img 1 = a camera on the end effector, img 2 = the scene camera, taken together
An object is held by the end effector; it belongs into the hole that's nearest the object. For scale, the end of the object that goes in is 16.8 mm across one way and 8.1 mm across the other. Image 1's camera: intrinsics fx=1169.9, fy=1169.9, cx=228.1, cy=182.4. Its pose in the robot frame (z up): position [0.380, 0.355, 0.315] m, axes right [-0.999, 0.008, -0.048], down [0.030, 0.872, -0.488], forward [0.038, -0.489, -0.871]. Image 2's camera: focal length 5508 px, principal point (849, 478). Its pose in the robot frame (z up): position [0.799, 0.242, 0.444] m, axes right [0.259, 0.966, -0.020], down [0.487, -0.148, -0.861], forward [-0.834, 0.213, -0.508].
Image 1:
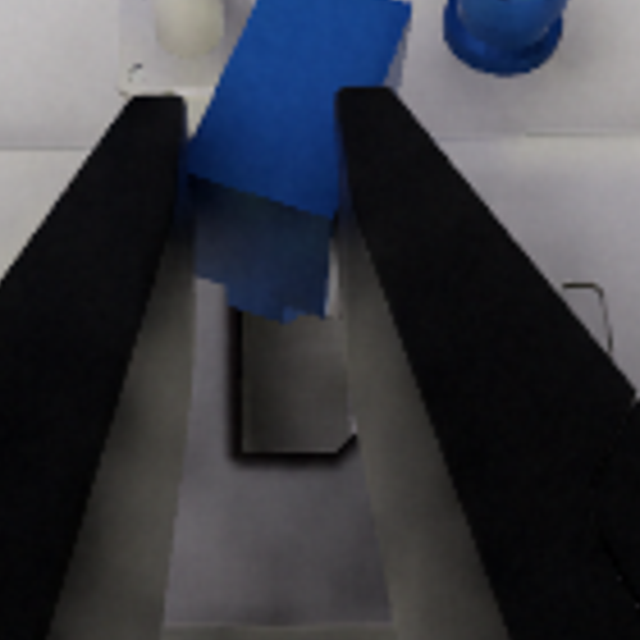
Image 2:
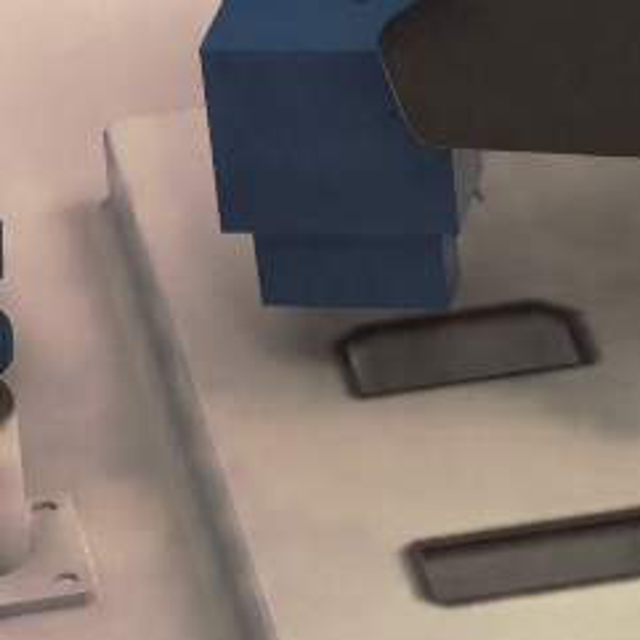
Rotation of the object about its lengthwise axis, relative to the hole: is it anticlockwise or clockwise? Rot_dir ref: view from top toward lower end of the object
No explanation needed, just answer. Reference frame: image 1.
Clockwise
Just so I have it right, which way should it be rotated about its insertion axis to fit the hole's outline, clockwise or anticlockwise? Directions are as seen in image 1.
Anticlockwise
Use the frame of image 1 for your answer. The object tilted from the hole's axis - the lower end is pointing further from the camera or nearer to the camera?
Nearer
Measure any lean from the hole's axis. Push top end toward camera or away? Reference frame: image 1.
toward
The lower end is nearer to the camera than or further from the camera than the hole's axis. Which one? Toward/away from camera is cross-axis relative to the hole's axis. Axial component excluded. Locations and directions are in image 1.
Further
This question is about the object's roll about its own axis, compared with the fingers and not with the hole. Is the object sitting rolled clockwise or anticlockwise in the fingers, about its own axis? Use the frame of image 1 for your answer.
Clockwise
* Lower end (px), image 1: (295, 243)
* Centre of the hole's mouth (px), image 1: (297, 352)
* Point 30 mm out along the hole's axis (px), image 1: (299, 207)
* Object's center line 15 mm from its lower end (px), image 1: (297, 160)
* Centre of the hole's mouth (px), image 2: (461, 346)
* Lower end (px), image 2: (364, 286)
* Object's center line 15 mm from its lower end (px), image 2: (347, 133)
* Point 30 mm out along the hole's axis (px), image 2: (442, 40)
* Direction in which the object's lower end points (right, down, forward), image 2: [0.05, 0.86, 0.51]
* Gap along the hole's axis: 7.2 mm
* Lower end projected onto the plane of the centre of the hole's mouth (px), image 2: (369, 358)
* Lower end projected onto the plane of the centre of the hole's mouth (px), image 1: (295, 274)
